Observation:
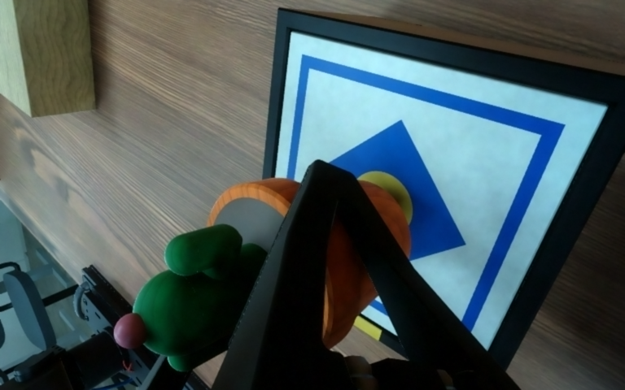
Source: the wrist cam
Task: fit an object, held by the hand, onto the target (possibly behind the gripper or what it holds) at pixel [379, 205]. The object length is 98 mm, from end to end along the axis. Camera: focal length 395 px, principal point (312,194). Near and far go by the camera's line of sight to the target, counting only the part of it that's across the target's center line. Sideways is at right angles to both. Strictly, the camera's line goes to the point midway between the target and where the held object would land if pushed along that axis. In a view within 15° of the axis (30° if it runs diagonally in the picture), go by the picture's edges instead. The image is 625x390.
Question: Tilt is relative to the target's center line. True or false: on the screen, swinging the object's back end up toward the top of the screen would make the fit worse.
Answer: True
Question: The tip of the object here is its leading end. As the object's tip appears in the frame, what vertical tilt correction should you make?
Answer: Tip tilted up
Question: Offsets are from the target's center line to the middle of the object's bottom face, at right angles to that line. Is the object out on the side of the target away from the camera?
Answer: Yes
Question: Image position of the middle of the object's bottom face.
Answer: (362,233)
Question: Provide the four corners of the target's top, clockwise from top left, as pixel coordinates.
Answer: (289,30), (610,105), (471,384), (265,254)
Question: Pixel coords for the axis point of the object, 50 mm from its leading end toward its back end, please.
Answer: (271,271)
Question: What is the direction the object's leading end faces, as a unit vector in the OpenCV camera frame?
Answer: [0.67, -0.17, 0.73]
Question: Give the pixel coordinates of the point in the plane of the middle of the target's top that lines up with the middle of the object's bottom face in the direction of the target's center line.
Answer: (379,221)
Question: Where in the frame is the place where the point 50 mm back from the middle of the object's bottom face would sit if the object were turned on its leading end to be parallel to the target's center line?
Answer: (281,290)
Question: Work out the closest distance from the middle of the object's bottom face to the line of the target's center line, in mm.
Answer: 7.4 mm
